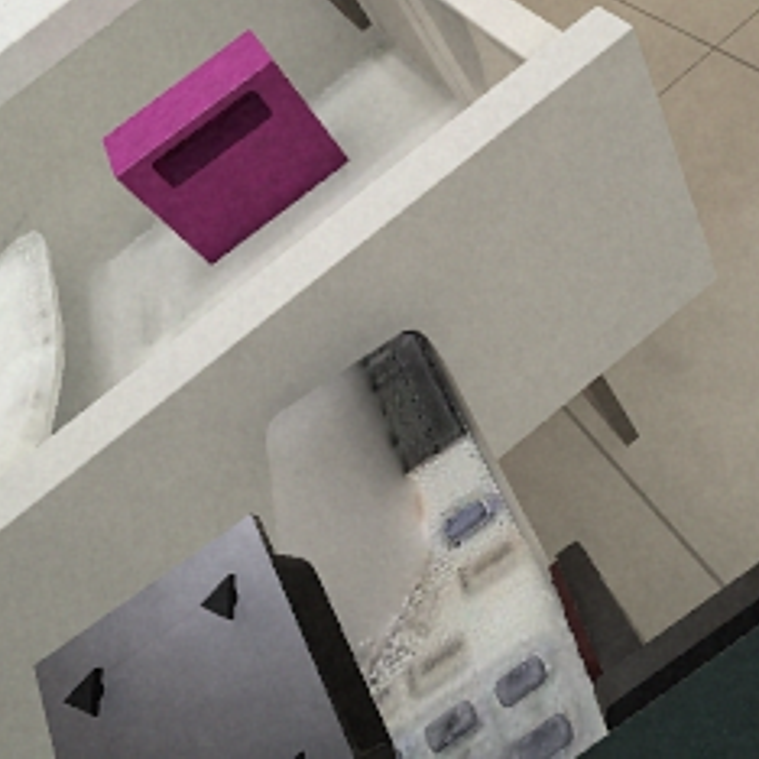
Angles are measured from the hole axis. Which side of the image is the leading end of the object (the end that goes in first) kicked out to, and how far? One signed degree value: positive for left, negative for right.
-6.8°
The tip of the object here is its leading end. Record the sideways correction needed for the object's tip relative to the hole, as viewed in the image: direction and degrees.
Left, 6.8°
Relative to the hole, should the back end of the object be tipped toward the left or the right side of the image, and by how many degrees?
Toward the right side, 6.8 degrees
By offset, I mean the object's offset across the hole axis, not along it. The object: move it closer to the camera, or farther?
Farther
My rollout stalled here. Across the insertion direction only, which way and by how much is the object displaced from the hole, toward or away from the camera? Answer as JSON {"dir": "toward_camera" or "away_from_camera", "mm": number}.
{"dir": "toward_camera", "mm": 9.4}
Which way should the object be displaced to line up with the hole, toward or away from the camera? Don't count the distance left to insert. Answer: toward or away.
away
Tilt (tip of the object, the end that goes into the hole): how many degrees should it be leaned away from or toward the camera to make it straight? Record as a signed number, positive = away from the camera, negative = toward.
-17.8°
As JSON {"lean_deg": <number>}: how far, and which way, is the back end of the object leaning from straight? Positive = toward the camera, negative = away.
{"lean_deg": 17.8}
